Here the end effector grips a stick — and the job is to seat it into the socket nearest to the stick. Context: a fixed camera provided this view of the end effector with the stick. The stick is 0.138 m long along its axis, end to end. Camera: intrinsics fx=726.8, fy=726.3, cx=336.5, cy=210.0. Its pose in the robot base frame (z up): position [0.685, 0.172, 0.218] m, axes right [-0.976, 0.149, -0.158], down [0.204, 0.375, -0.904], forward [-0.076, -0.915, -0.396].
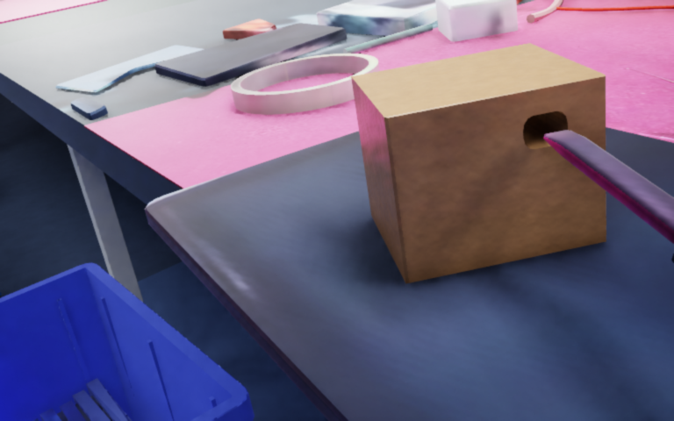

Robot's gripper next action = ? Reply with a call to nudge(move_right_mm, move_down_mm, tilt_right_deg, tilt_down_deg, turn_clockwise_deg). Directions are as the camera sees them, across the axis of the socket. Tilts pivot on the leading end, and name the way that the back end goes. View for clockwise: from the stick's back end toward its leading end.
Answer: nudge(1.2, 1.6, 0, -2, 0)

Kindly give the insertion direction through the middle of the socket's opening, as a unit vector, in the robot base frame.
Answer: [0.00, -1.00, 0.00]

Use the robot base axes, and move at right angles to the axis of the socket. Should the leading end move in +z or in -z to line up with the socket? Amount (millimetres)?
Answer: -z, 2 mm

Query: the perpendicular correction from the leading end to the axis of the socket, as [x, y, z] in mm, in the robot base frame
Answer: [-0.9, 0.0, -1.8]

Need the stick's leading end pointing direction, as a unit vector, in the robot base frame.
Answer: [0.00, -1.00, 0.03]
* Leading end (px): (555, 133)
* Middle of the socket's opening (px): (545, 130)
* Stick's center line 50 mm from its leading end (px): (667, 215)
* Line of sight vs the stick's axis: 31°
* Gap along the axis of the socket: 8 mm
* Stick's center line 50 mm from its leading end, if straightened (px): (669, 207)
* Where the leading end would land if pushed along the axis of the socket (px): (541, 124)
